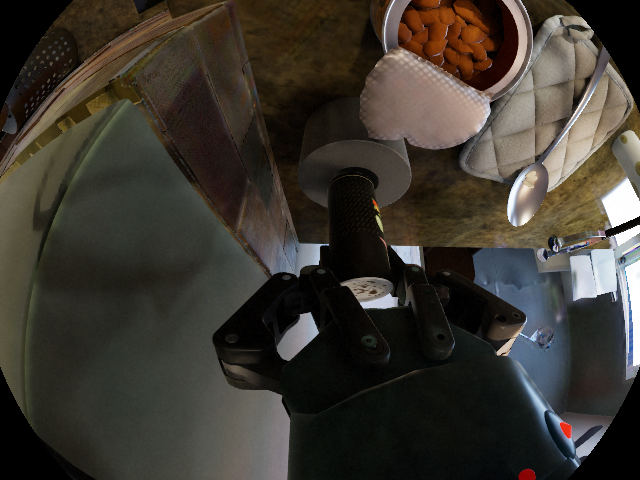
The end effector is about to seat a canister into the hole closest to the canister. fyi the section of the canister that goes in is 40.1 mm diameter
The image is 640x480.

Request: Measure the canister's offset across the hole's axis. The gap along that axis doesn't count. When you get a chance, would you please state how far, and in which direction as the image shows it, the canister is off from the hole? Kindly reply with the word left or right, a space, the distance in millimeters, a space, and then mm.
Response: left 3.7 mm

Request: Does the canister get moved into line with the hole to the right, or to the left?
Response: right

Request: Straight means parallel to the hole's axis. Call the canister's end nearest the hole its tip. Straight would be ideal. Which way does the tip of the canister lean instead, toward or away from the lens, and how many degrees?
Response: Away from the lens, 10°

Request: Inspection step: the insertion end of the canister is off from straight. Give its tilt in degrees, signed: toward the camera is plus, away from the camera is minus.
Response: -10°

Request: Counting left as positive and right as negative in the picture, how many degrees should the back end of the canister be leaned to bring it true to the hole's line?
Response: 5°

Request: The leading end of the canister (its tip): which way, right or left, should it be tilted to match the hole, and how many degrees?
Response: Right, 5°
